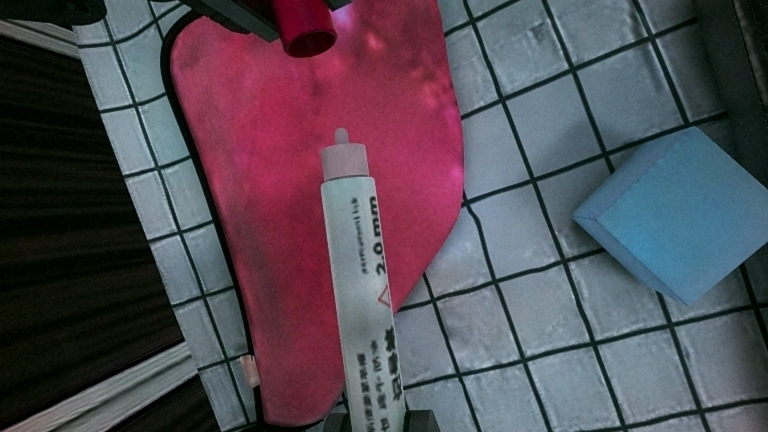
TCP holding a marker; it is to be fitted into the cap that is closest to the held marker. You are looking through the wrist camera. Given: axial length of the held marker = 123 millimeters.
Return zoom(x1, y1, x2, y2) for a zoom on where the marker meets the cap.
zoom(110, 0, 490, 380)
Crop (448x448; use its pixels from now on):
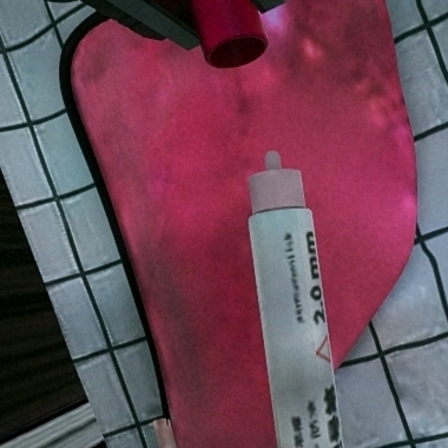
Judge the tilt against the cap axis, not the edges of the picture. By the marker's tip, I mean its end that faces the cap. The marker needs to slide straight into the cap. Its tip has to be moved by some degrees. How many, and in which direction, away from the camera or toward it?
2 degrees, toward the camera.
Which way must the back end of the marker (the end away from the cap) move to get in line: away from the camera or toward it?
Away from the camera
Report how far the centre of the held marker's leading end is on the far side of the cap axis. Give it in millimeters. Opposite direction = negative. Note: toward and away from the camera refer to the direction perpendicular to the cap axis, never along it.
-4.5
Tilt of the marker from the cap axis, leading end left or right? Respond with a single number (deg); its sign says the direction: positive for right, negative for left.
10
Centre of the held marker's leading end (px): (271, 150)
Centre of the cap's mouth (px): (237, 53)
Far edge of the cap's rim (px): (241, 64)
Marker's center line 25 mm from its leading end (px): (285, 254)
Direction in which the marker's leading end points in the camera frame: [-0.14, -0.99, 0.04]
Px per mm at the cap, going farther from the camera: 1.9
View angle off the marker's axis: 74 deg
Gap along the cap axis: 26.7 mm
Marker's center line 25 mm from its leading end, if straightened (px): (304, 250)
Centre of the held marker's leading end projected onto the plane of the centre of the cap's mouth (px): (236, 44)
